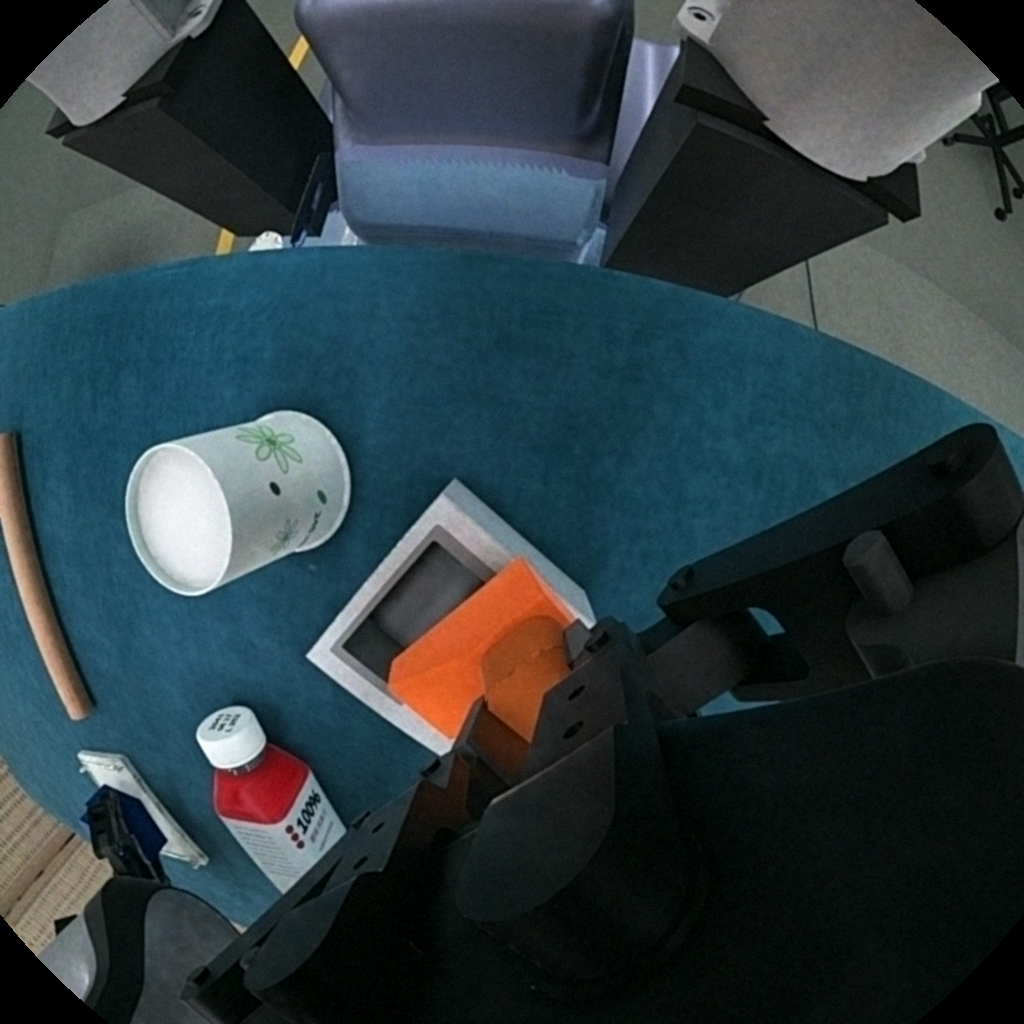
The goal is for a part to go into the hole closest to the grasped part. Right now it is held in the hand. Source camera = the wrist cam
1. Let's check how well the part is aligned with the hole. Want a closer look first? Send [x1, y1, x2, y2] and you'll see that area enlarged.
[280, 460, 780, 960]
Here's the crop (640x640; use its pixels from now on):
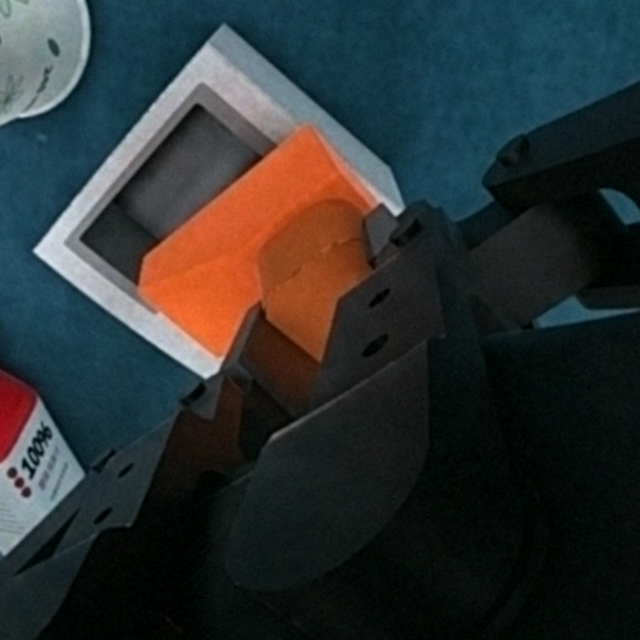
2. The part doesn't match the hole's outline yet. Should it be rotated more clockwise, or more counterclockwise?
It should be rotated more counterclockwise.
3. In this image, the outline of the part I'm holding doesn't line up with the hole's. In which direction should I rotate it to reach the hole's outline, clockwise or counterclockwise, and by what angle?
Counterclockwise, 8°.
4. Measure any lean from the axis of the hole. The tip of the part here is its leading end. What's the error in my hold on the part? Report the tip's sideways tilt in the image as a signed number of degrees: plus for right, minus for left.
-8°
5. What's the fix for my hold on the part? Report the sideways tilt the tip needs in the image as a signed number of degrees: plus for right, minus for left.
8°
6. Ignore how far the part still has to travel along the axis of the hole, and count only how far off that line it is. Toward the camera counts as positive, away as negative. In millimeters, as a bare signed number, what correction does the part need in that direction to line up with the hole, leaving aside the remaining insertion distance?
-10.0
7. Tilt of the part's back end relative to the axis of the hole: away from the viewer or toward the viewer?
toward
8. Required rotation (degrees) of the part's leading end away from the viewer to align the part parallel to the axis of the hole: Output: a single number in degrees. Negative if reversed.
-4
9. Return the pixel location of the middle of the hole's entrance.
(174, 210)
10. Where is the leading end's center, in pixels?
(258, 230)
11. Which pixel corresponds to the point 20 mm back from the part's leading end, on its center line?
(265, 264)
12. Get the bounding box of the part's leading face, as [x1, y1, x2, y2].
[142, 121, 376, 323]
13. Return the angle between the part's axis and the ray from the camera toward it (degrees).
27
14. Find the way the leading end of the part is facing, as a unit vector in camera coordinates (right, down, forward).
[-0.15, -0.18, 0.97]
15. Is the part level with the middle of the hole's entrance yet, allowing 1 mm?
no
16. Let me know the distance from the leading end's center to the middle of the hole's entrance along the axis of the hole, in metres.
0.0148
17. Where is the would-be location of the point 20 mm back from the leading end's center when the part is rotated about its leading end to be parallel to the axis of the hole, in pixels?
(253, 267)
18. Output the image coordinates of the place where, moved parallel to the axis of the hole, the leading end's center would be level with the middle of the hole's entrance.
(261, 208)
